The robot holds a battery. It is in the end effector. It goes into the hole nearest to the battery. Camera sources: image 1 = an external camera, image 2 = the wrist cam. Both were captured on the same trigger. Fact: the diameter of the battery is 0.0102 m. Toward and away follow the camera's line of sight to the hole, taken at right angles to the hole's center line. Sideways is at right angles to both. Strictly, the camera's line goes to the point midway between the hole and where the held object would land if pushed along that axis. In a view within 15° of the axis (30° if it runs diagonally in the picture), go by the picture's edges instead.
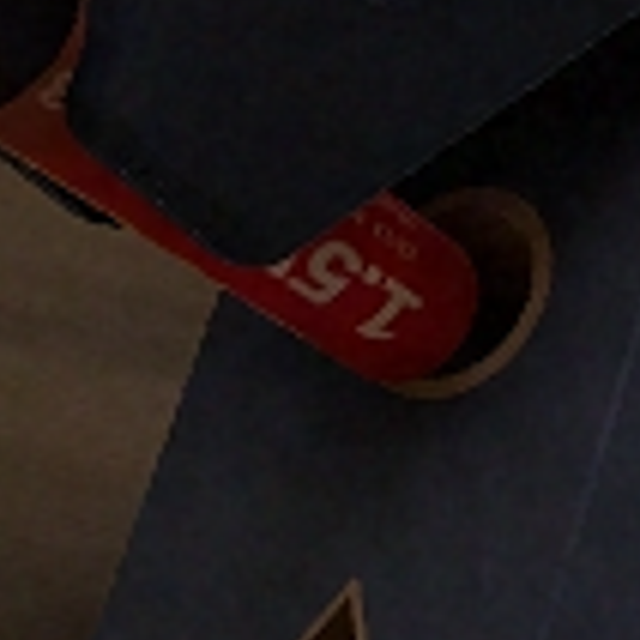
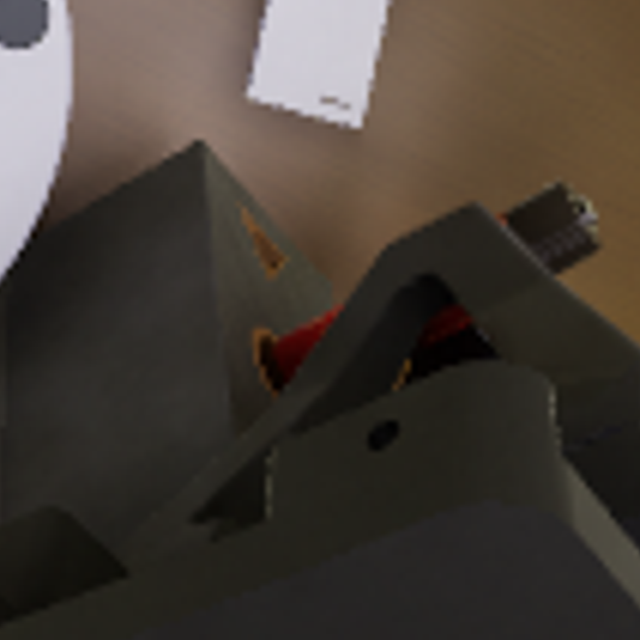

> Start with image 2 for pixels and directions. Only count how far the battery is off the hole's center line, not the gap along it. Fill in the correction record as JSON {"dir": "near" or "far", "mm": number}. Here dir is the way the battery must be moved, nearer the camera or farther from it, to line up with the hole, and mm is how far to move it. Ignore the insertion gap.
{"dir": "near", "mm": 2.8}
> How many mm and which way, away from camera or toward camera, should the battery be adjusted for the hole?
2.8 mm toward the camera.
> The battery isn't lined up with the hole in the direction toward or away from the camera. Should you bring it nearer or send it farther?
Nearer
